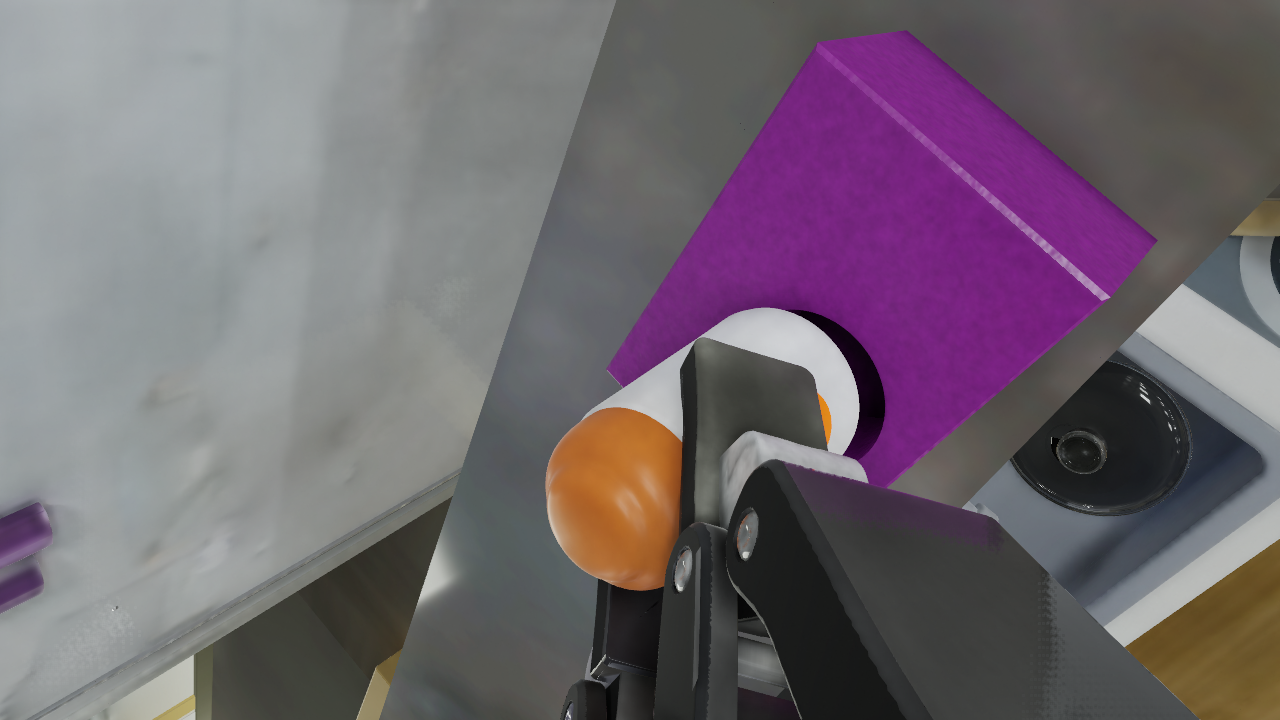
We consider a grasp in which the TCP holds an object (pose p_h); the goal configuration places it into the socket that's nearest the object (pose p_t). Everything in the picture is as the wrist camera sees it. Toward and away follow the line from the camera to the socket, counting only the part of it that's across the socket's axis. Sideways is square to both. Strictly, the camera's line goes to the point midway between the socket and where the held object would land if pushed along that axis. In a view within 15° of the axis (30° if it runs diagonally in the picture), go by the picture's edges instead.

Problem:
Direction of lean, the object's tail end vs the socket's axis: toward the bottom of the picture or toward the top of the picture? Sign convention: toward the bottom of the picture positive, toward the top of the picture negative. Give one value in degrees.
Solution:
1

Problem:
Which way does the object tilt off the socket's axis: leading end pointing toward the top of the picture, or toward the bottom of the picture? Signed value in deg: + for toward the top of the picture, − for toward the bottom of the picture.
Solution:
1

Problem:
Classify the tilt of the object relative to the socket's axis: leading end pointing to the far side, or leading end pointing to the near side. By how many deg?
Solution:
0°

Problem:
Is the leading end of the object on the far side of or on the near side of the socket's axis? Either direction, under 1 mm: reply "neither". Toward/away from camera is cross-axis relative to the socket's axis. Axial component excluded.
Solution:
near side

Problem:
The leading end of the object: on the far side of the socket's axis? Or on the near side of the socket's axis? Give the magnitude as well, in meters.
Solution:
near side, 0.003 m

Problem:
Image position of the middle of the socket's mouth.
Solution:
(803,391)

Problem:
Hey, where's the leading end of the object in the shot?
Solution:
(782,387)

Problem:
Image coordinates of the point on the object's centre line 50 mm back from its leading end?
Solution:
(624,503)

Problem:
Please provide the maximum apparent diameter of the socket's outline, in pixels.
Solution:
173 px

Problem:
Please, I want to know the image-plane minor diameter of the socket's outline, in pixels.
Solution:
138 px

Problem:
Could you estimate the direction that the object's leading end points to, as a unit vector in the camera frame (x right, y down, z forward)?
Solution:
[0.61, -0.34, 0.71]

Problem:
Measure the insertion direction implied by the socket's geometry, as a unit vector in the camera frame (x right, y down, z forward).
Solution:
[0.62, -0.33, 0.71]

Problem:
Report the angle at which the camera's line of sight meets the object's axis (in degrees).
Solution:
38°

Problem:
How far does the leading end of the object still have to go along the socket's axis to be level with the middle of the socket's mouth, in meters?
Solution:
0.009 m

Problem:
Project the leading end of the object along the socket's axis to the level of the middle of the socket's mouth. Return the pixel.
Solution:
(805,371)

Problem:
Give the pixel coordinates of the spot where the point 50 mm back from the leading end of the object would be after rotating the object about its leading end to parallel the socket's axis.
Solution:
(621,499)
